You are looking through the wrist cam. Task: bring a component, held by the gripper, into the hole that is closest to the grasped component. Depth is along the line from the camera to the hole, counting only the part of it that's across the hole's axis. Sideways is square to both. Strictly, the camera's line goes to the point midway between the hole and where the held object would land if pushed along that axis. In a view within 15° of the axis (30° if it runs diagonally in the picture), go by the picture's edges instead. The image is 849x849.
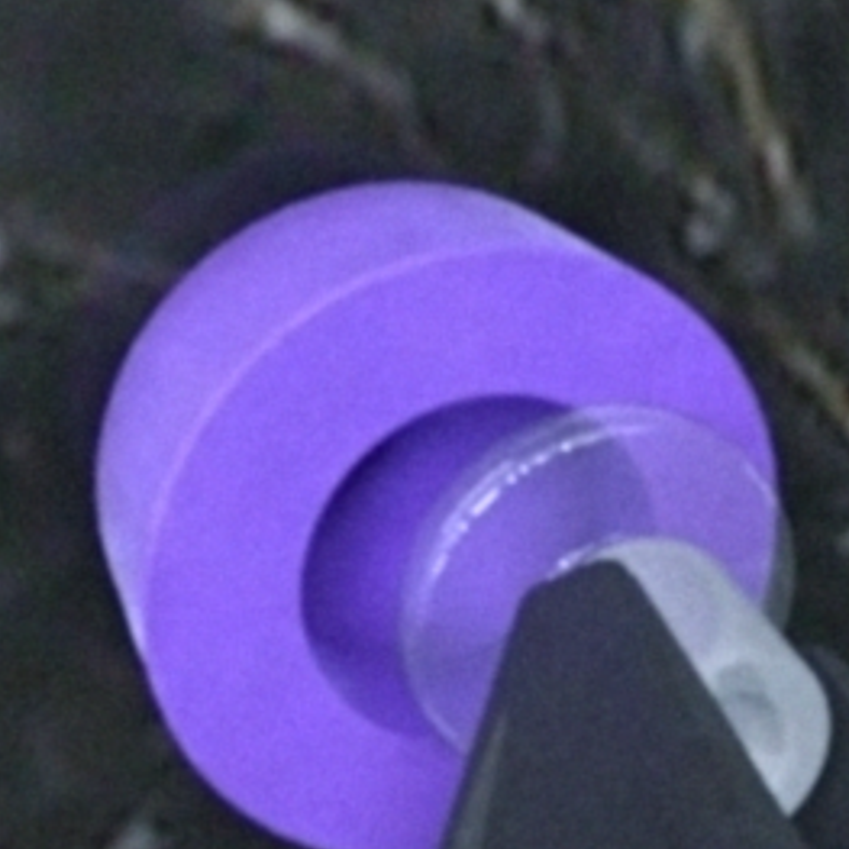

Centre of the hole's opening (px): (486, 573)
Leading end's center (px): (589, 587)
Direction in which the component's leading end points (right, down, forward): [-0.36, -0.35, 0.86]

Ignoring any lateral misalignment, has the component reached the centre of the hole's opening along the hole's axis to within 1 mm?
No
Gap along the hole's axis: 16.7 mm
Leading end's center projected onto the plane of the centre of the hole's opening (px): (525, 521)

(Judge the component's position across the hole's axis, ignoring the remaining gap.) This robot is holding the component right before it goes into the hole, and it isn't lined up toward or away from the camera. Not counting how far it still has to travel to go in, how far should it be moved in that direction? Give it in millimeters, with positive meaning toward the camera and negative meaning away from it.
-1.5 mm

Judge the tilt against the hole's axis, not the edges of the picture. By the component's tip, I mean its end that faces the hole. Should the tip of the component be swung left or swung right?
It should be swung left.

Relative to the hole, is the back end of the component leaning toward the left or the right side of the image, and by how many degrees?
Toward the left side, 3 degrees

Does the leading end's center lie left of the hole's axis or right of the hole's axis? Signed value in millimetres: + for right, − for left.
6.5

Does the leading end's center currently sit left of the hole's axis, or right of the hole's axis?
Right
